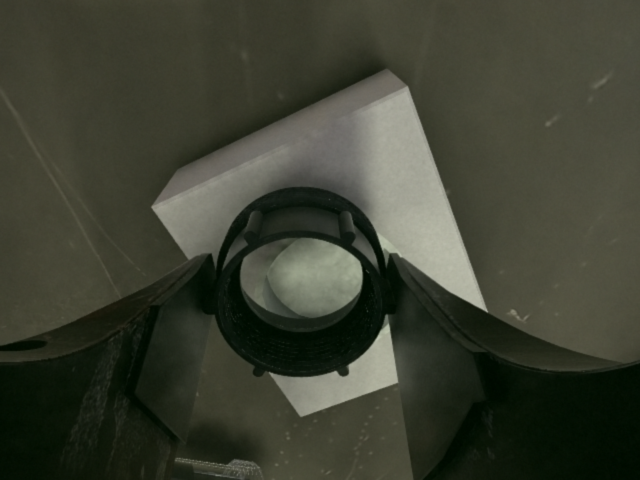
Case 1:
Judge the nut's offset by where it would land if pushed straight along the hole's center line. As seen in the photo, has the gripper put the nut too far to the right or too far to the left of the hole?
It has put it too far to the left.

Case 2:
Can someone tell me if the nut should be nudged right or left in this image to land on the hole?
It should be nudged right.

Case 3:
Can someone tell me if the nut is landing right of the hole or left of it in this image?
It's landing left of it.

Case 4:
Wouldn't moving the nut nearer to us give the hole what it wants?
No

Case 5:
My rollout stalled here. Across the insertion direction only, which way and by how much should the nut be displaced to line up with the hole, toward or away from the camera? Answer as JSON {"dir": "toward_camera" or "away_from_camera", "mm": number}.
{"dir": "away_from_camera", "mm": 25.5}

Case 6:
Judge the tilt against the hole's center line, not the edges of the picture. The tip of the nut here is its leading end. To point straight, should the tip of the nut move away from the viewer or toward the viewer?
toward
